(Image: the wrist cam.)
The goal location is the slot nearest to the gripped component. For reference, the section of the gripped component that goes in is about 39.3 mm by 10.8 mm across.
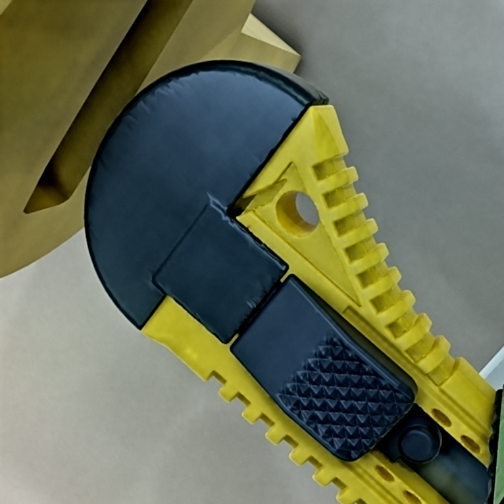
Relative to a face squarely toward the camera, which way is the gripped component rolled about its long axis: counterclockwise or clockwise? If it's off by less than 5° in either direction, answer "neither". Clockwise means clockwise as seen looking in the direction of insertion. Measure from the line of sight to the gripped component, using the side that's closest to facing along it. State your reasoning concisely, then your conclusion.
Across its leading end, its midline runs from (92, 171) to (156, 73)
Square to the camera, that would run from (83, 170) to (164, 77)
So it's rolled about 20° counterclockwise
Answer: Counterclockwise

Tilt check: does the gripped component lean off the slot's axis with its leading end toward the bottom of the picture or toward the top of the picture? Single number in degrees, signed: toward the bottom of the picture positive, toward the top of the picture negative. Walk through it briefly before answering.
Leading end at (123, 123)
50 mm back along its center line: (409, 376)
If it were straight, that would be at (414, 368)
The difference has a component of 9.0 px toward the bottom of the picture
At about 7.58 px/mm, that's 9.0 / 7.58 = 1.2 mm
Its tail end leans asin(1.2 / 50) = 1° that way, so its leading end points toward the top of the picture
Answer: -1

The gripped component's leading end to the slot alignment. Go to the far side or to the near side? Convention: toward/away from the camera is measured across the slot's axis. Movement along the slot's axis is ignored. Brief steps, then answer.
Leading end at (123, 123), slot at (113, 94)
Gap along the axis ≈ 6.7 mm
Pushed straight in, it lands at (84, 90)
Its miss has a component of 25.4 px to the near side
Scale that way ≈ 2.89 px/mm
Offset = 25.4 / 2.89 = 8.8 mm
Answer: Far side

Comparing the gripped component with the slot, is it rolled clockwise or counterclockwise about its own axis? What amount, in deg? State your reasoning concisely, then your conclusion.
Across its leading end, its midline runs from (92, 171) to (156, 73)
Matched to the slot, that would run from (93, 171) to (156, 73)
So it's rolled about 1° clockwise
Answer: 1° clockwise

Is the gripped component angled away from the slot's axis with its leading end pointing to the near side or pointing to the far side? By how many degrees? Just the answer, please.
1° to the far side

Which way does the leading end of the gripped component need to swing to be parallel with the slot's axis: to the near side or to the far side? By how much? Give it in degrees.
1° to the near side
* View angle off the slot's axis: 69°
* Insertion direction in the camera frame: [-0.77, -0.64, -0.02]
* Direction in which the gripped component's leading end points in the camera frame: [-0.75, -0.66, 0.00]
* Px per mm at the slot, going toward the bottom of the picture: 7.1
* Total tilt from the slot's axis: 2°
